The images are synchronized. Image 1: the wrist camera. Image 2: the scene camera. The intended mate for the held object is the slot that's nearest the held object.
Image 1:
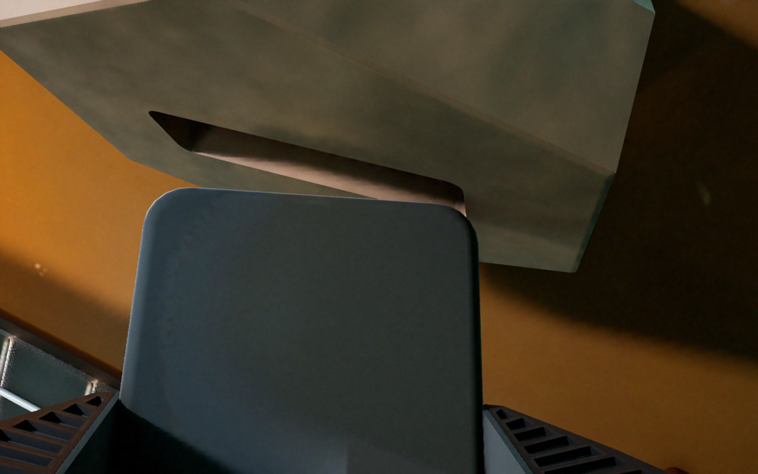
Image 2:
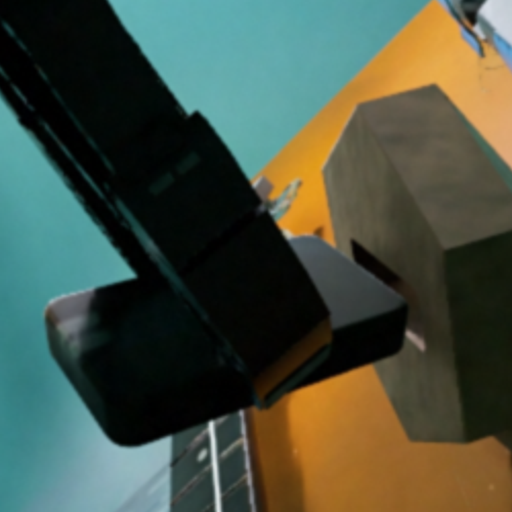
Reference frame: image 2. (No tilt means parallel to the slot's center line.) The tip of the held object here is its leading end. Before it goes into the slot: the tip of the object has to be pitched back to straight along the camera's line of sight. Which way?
Toward the lens
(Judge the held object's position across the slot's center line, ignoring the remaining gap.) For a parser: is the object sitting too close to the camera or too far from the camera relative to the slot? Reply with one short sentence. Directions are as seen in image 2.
It is too close to the camera.
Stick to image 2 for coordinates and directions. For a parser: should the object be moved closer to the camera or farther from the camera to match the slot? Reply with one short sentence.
It should be moved farther from the camera.
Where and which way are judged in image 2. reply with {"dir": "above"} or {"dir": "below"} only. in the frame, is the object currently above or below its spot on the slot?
{"dir": "above"}
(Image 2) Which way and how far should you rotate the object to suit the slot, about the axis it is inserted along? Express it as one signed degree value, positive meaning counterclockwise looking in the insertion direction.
+13.0°
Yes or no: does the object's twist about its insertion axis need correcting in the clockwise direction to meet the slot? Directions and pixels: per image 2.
No
